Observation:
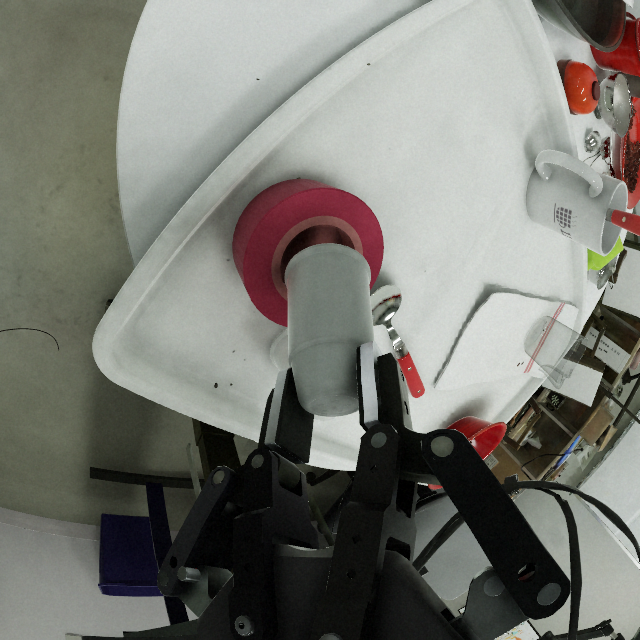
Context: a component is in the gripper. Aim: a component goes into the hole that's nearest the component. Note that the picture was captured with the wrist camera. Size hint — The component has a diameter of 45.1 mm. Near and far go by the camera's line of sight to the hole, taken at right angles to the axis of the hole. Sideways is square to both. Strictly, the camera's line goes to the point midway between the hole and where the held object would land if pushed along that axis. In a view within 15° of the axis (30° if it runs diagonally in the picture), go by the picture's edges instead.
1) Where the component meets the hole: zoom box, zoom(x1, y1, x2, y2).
zoom(160, 130, 490, 460)
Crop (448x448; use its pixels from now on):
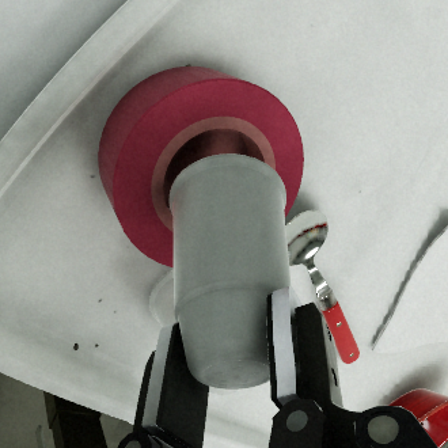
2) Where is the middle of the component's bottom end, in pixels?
(227, 198)
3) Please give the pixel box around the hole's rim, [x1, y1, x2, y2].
[163, 128, 265, 230]
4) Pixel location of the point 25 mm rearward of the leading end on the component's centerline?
(230, 248)
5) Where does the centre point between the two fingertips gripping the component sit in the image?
(234, 319)
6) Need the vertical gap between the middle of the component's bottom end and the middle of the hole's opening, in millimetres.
16 mm
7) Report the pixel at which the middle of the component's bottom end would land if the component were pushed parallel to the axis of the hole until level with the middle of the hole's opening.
(212, 183)
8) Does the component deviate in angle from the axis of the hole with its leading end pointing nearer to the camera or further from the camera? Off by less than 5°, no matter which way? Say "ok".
ok
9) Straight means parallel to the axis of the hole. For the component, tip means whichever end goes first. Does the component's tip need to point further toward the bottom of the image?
Yes
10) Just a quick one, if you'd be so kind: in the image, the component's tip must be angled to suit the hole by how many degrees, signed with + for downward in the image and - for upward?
+28°
